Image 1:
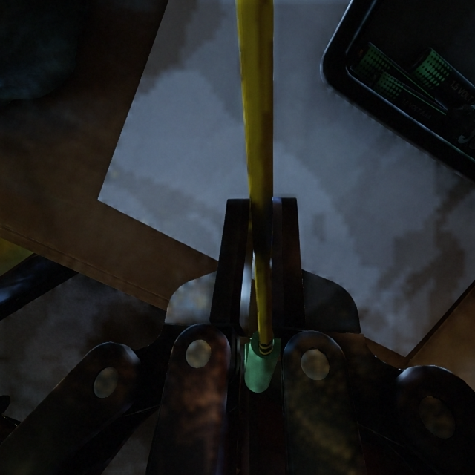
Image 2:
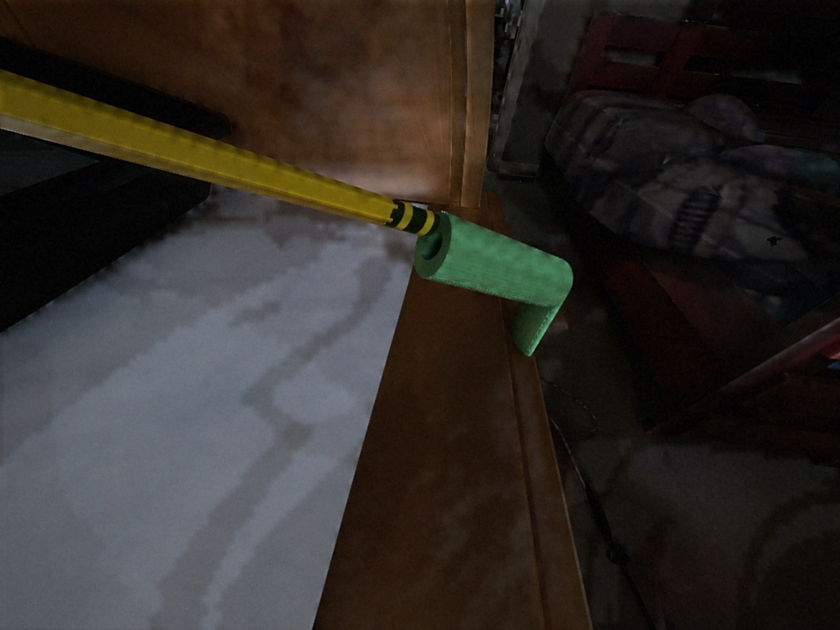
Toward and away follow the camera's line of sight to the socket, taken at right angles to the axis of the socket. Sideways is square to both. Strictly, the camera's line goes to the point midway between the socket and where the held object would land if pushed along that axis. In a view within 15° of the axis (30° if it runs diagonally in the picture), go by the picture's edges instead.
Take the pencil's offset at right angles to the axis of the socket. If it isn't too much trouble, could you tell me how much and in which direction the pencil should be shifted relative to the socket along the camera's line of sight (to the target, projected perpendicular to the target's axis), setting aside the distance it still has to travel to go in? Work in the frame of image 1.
5.2 mm away from the camera
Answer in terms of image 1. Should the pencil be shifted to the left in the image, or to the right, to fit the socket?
It should be shifted to the left.
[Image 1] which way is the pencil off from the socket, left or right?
right
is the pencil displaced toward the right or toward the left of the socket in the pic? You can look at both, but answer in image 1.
toward the right
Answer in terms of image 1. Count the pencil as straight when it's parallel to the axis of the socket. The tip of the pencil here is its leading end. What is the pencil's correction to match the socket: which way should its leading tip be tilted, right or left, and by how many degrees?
Left, 8 degrees
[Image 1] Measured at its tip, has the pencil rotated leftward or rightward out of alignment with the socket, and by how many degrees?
Rightward, 8°
